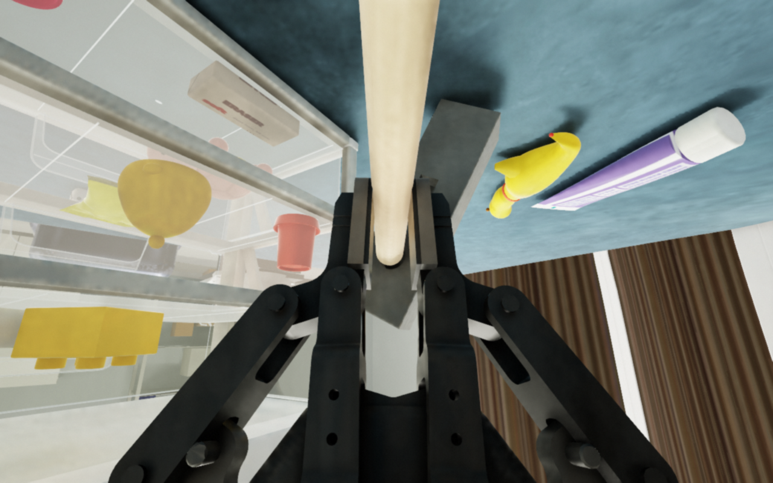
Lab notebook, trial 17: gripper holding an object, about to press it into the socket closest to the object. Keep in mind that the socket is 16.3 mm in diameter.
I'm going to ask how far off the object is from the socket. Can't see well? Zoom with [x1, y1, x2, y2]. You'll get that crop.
[330, 200, 430, 300]
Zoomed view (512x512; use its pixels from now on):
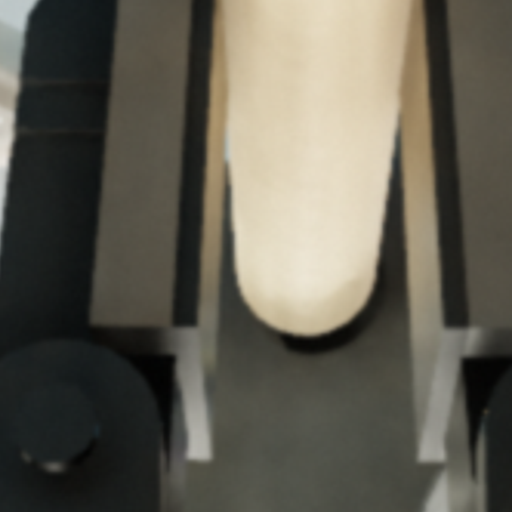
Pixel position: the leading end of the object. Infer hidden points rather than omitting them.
[305, 276]
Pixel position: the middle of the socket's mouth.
[314, 282]
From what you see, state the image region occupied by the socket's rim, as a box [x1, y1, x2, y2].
[245, 213, 385, 353]
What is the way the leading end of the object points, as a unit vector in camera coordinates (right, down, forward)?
[0.00, 0.40, 0.92]
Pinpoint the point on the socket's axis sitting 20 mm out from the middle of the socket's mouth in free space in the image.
[264, 236]
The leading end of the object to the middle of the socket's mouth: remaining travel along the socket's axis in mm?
4.1 mm
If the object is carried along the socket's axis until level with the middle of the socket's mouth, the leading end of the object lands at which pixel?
[315, 284]
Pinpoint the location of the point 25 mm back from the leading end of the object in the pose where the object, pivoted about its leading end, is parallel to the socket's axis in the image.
[238, 213]
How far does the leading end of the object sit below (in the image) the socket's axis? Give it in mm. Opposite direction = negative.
0.2
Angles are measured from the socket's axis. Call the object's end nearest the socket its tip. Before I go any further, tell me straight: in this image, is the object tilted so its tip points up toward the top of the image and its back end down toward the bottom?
No
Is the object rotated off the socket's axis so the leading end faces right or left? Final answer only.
Left
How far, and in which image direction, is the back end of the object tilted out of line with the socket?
16° to the right
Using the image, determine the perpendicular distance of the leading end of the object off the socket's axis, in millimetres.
0.2
